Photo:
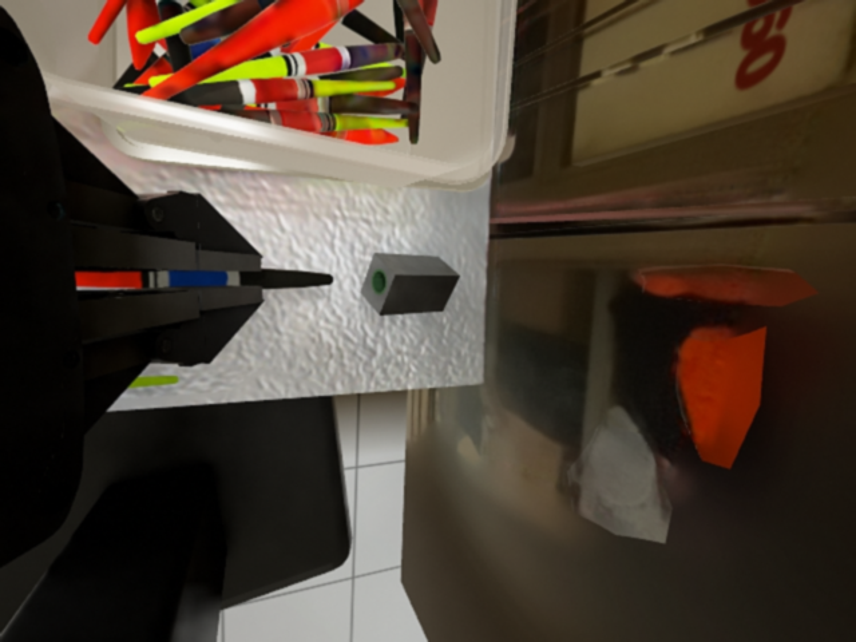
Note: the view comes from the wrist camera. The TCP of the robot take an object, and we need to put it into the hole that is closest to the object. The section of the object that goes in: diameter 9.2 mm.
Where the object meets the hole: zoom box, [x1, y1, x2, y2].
[270, 190, 430, 350]
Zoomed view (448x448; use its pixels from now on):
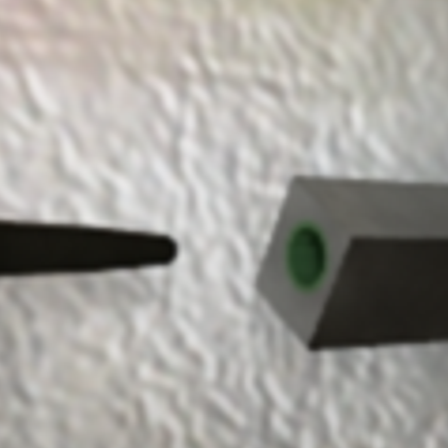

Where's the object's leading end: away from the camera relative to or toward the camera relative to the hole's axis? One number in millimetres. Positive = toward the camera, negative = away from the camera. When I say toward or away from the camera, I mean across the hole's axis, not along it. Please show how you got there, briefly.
Leading end at (173, 250), hole at (306, 256)
Gap along the axis ≈ 24.3 mm
Pushed straight in, it lands at (293, 250)
Its miss has a component of 13.2 px away from the camera
Scale that way ≈ 3.25 px/mm
Offset = 13.2 / 3.25 = 4.1 mm
Answer: -4.1

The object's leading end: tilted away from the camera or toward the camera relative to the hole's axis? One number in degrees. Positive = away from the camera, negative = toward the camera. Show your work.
If it were straight, the object would be seen about 60° from end-on
It's seen about 63° from end-on
Its rear end leans 63 - 60 = 3° away from the camera, so its leading end points toward the camera
Answer: -3

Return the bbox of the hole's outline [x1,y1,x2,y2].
[289, 227, 324, 286]

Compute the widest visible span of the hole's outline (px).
59 px

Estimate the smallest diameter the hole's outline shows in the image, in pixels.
35 px

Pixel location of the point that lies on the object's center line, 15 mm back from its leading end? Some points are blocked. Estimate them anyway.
(87, 249)

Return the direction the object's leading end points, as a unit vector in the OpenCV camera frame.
[0.76, -0.06, 0.64]

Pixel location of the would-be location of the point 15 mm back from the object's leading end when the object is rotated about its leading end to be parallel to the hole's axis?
(89, 249)
